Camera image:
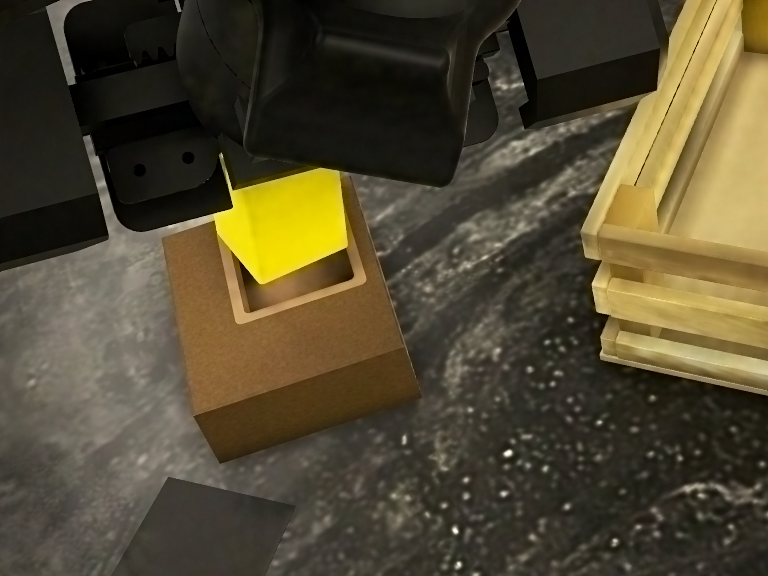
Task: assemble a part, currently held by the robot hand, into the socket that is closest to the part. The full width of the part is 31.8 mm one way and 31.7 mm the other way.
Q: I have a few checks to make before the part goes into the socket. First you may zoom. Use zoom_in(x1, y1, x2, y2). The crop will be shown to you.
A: zoom_in(190, 140, 430, 380)
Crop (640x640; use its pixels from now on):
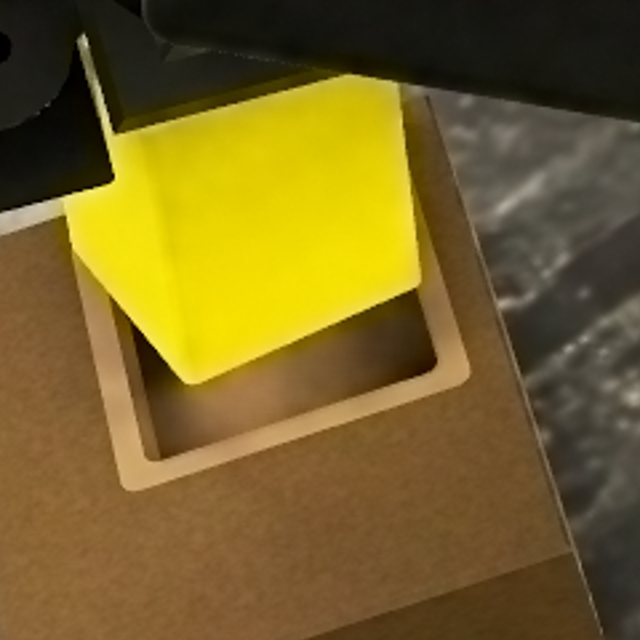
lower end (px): [245, 264]
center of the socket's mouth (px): [265, 309]
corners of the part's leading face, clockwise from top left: [68, 245], [298, 147], [426, 284], [188, 389]
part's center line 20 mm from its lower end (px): [224, 133]
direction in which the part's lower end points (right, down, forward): [0.07, 0.74, 0.67]
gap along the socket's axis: 6.4 mm
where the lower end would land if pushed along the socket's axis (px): [259, 299]

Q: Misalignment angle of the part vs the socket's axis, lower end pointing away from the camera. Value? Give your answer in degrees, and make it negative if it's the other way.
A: -4

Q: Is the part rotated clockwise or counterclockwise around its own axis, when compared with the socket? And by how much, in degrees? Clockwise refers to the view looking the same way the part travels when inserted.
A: counterclockwise, 19 deg

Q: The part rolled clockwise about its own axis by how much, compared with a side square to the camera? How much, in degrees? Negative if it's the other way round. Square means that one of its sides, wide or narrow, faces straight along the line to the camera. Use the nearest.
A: -22

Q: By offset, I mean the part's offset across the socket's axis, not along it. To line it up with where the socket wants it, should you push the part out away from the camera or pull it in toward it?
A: Pull in

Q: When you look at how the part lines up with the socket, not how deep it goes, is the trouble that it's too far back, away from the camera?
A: Yes

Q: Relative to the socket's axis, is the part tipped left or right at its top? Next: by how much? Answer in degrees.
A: right, 10 deg

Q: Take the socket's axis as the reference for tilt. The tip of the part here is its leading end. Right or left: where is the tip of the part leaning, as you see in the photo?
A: left
